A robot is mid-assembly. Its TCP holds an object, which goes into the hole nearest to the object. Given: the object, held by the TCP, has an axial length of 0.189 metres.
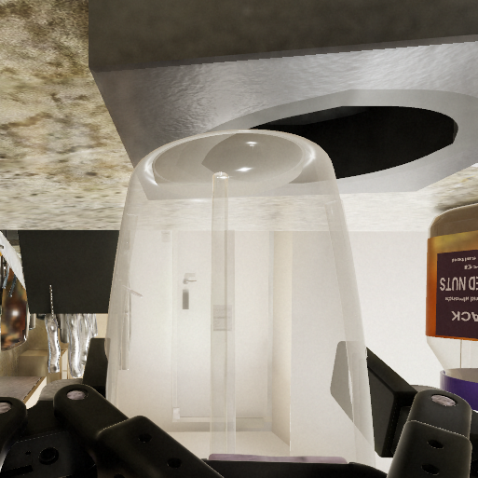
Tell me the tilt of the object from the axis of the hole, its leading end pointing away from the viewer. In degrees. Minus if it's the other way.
4

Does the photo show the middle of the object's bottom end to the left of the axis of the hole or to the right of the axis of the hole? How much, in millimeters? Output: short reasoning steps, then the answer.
Leading end at (225, 164), hole at (317, 154)
Gap along the axis ≈ 1.7 mm
Pushed straight in, it lands at (225, 159)
Its miss has a component of 92.6 px to the left
Scale that way ≈ 3.06 px/mm
Offset = 92.6 / 3.06 = 30.3 mm
=> 30.3 mm left

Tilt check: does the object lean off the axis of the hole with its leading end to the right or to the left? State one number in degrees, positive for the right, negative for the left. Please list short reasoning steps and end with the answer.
Leading end at (225, 164)
50 mm back along its center line: (225, 305)
If it were straight, that would be at (224, 305)
The difference has a component of 2.3 px to the right
At about 2.91 px/mm, that's 2.3 / 2.91 = 0.8 mm
Its rear end leans asin(0.8 / 50) = 1° that way, so its leading end points to the left
=> -1
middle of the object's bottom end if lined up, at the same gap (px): (317, 159)
